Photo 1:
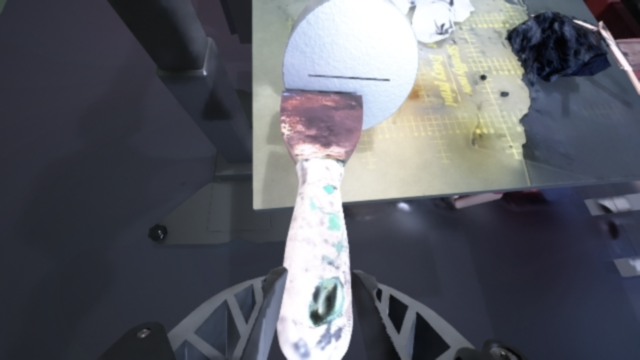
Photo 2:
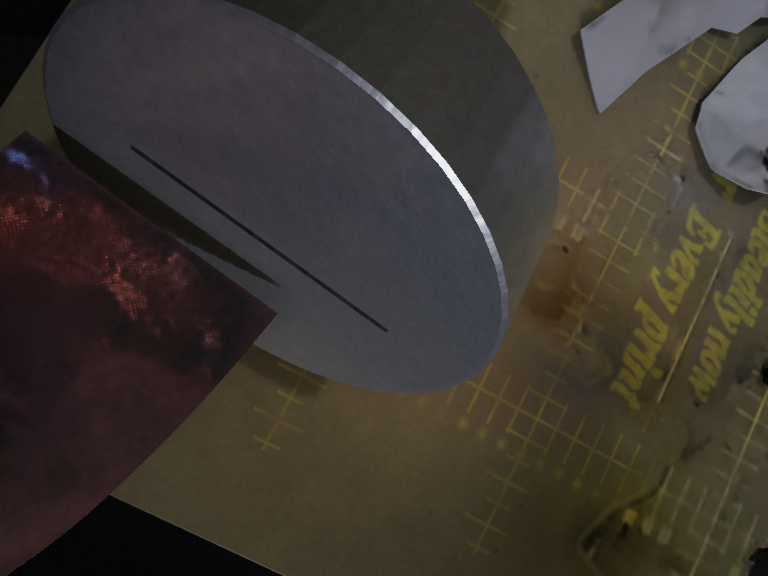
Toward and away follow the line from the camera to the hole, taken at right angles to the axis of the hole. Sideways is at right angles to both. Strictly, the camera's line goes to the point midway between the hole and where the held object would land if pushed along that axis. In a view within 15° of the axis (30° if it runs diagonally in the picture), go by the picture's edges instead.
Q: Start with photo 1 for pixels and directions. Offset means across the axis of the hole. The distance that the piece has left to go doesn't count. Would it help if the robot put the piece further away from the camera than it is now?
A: No

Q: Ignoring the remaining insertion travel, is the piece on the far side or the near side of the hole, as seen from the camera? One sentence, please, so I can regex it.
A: It is on the far side.

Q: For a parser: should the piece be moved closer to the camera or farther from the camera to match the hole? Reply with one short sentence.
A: It should be moved closer to the camera.

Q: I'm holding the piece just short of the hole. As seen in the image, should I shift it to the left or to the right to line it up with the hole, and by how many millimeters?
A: To the right, 27.9 mm

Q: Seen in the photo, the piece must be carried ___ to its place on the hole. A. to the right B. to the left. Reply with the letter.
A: A
